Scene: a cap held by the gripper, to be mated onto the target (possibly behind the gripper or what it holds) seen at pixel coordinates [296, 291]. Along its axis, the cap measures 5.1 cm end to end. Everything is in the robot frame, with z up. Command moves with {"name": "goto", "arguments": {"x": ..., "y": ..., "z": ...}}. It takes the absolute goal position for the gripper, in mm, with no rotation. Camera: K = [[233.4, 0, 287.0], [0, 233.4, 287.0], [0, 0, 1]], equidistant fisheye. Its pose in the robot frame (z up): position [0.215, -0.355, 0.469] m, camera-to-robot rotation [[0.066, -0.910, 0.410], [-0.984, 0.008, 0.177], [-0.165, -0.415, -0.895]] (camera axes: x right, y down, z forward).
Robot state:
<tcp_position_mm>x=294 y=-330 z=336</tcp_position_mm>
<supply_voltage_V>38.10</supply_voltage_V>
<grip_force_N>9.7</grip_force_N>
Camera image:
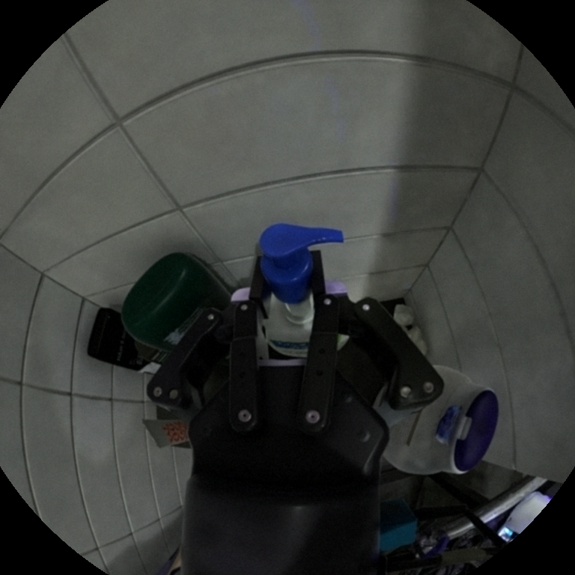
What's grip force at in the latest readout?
9.7 N
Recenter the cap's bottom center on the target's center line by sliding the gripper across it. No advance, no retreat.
{"name": "goto", "arguments": {"x": 299, "y": -329, "z": 336}}
